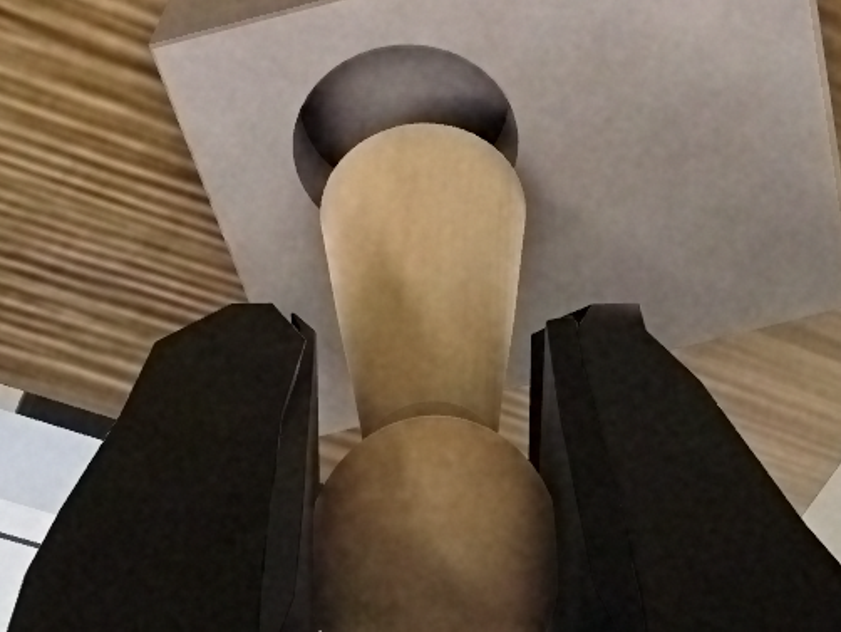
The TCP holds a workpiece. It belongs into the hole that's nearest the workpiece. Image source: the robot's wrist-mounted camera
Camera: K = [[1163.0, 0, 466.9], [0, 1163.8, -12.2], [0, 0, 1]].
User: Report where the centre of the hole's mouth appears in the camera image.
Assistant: (406, 147)
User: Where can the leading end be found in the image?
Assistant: (423, 213)
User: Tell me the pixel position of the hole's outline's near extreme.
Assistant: (401, 44)
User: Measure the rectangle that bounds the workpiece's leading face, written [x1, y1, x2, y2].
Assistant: [320, 121, 525, 299]
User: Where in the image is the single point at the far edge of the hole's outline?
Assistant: (410, 242)
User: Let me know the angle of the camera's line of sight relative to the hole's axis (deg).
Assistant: 29
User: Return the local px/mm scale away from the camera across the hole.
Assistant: 7.5
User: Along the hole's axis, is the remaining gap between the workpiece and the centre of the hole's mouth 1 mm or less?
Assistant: yes
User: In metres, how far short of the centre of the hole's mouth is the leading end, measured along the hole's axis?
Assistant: 0.0008 m
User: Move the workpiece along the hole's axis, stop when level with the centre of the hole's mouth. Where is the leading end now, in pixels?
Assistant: (423, 209)
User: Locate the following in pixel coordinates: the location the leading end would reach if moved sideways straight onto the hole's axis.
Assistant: (406, 150)
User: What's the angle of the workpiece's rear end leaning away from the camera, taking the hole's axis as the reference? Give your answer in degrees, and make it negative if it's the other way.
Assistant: -1
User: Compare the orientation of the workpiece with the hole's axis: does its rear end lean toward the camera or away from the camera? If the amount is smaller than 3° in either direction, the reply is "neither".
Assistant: neither
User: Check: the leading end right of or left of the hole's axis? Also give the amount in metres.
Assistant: 0.0017 m right
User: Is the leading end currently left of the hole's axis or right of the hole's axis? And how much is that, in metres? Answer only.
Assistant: 0.0017 m right
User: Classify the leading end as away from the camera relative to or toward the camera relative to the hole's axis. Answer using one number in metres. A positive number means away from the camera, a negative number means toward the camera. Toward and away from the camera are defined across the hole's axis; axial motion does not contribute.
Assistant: 0.0086
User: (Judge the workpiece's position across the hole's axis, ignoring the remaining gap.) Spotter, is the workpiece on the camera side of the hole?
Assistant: No
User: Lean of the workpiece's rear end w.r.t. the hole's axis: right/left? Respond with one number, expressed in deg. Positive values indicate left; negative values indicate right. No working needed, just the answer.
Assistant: 1
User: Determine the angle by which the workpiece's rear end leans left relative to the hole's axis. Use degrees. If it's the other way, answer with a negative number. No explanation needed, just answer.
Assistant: 1
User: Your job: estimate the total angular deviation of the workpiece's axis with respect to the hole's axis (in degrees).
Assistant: 1
